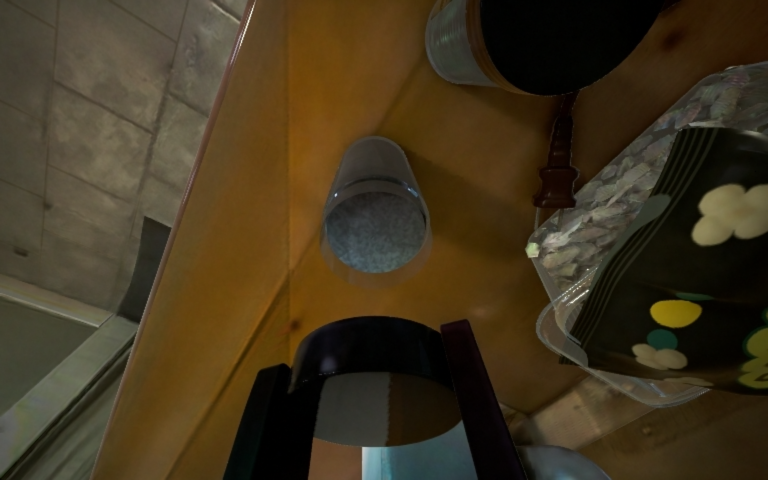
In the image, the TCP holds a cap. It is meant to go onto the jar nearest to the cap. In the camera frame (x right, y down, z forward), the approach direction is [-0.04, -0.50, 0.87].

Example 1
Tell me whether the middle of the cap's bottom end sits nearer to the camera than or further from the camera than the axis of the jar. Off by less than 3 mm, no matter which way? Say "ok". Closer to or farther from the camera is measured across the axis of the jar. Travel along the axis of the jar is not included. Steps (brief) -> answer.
Leading end at (375, 365), jar at (376, 233)
Gap along the axis ≈ 41.9 mm
Pushed straight on, it lands at (374, 274)
Its miss has a component of 40.8 px further from the camera
Scale that way ≈ 2.16 px/mm
Offset = 40.8 / 2.16 = 18.9 mm
Answer: Further
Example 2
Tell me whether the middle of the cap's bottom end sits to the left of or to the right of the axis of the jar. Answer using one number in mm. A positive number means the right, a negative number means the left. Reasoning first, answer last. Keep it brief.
Leading end at (375, 365), jar at (376, 233)
Gap along the axis ≈ 41.9 mm
Pushed straight on, it lands at (374, 274)
Its miss has a component of 2.3 px to the left
Scale that way ≈ 2.57 px/mm
Offset = 2.3 / 2.57 = 0.9 mm
Answer: -0.9
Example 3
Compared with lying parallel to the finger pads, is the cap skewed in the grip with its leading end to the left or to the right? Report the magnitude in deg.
2° right
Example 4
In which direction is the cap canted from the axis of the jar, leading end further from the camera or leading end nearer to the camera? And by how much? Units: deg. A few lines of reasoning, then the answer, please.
If it were straight, the cap would be seen about 54° from end-on
It's seen about 61° from end-on
Its back end leans 61 - 54 = 7° further from the camera, so its leading end points nearer to the camera
Answer: 7° nearer
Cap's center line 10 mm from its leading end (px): (375, 403)
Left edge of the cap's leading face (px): (295, 365)
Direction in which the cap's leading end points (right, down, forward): [-0.01, -0.61, 0.79]
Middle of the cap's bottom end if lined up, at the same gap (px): (378, 315)
